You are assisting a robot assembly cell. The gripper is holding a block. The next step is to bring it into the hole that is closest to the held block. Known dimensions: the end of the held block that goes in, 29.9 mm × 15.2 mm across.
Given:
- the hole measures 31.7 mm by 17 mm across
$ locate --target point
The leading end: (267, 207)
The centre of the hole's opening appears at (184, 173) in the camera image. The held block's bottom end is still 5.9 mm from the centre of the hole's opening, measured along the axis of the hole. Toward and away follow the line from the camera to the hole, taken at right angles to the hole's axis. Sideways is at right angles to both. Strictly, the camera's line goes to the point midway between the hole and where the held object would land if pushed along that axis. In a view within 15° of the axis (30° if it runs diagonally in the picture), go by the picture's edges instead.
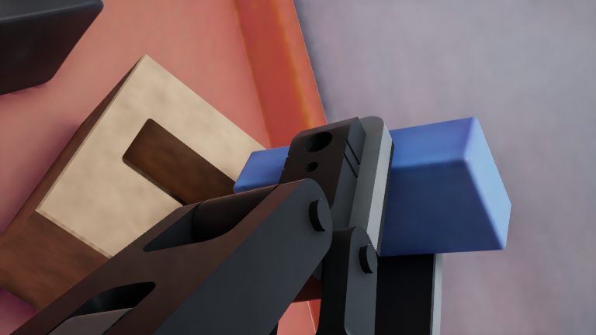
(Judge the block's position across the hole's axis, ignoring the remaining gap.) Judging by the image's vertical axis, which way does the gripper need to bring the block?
Up
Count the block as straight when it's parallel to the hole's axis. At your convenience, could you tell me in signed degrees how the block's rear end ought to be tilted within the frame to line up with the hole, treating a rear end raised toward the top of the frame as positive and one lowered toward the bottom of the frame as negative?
+21.4°
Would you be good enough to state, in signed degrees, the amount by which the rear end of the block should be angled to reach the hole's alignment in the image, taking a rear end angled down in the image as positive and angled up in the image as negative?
-21.4°
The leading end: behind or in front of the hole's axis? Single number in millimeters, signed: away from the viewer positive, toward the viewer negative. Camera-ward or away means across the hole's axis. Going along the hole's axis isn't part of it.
+11.7
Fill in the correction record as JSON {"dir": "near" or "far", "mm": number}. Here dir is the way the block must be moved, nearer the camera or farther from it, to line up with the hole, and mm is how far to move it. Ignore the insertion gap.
{"dir": "near", "mm": 11.7}
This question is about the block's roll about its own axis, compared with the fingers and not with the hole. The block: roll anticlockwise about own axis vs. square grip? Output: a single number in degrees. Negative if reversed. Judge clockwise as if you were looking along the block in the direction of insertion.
-0.4
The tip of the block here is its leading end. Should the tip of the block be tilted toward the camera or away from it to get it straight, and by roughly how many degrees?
Away from the camera, 7.2°
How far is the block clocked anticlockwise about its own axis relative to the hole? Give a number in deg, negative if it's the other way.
-1.6
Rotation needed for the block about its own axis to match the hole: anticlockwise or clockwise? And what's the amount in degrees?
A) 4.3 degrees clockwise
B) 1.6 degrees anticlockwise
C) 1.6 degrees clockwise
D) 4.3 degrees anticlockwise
B
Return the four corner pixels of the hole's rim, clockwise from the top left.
(148, 116), (240, 185), (220, 231), (120, 160)
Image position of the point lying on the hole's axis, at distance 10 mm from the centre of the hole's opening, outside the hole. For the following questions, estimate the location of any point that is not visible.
(204, 157)
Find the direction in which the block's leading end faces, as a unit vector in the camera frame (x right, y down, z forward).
[-0.85, 0.14, 0.51]
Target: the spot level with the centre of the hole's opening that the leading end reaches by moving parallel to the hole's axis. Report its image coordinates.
(254, 215)
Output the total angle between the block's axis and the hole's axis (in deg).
22.5 degrees
